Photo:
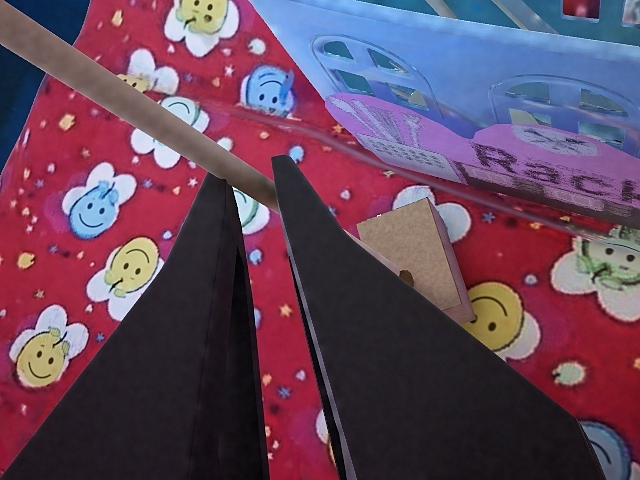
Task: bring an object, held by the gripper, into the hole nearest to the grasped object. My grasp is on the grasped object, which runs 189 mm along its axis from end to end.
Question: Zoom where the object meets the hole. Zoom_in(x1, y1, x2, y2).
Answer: zoom_in(370, 250, 470, 350)
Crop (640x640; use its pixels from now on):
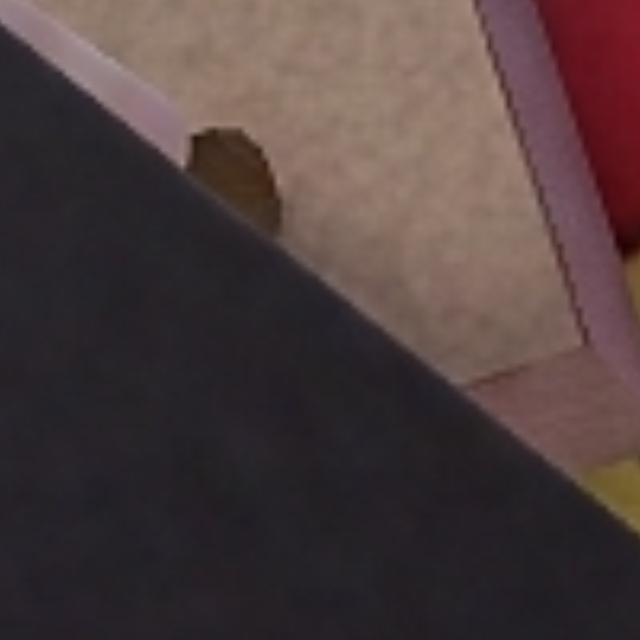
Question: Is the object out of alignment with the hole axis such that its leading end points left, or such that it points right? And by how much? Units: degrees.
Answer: Unclear from this view: somewhere between 22 degrees left and 28 degrees right. I'd look again from closer, or from another side.
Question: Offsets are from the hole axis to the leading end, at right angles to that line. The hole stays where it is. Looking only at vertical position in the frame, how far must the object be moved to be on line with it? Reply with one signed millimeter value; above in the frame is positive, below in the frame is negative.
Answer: +2.9 mm
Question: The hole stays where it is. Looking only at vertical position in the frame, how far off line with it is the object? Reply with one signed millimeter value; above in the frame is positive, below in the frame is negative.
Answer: -2.9 mm
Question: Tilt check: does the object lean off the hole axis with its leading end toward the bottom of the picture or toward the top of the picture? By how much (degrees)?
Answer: Hard to tell from this view: somewhere between 35 degrees up and 15 degrees down. A closer look or another angle would help.
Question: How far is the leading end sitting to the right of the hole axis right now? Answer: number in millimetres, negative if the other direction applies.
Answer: 3.3
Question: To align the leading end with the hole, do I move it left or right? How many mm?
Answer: Left, 3.3 mm
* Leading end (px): (143, 145)
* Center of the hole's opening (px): (205, 205)
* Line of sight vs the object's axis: 17 degrees
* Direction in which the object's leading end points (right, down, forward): [0.35, 0.21, 0.91]
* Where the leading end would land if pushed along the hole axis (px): (266, 252)
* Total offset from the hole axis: 4.4 mm
